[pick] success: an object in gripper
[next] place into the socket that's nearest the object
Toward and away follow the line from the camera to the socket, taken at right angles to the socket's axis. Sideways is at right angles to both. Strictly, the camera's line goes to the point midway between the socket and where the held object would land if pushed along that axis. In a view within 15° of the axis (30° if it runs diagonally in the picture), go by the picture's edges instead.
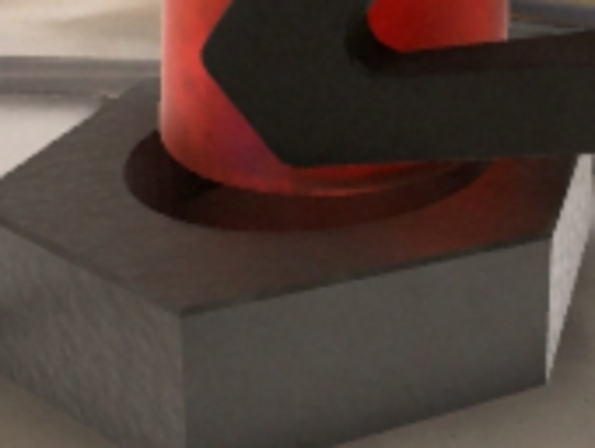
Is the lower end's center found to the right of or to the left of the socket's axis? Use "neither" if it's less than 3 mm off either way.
neither
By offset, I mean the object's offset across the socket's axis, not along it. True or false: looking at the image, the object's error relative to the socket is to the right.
True
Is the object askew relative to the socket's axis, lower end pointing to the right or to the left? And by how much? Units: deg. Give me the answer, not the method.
left, 1°
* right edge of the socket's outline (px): [499, 132]
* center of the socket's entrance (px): [324, 146]
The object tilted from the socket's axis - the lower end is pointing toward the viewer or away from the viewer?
away
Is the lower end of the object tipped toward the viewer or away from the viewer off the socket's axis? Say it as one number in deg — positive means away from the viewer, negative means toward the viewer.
4
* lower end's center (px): [343, 111]
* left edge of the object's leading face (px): [161, 120]
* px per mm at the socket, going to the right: 10.0
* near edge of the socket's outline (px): [323, 230]
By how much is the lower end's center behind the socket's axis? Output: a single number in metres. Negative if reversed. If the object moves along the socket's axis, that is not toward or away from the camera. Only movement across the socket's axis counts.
0.0050
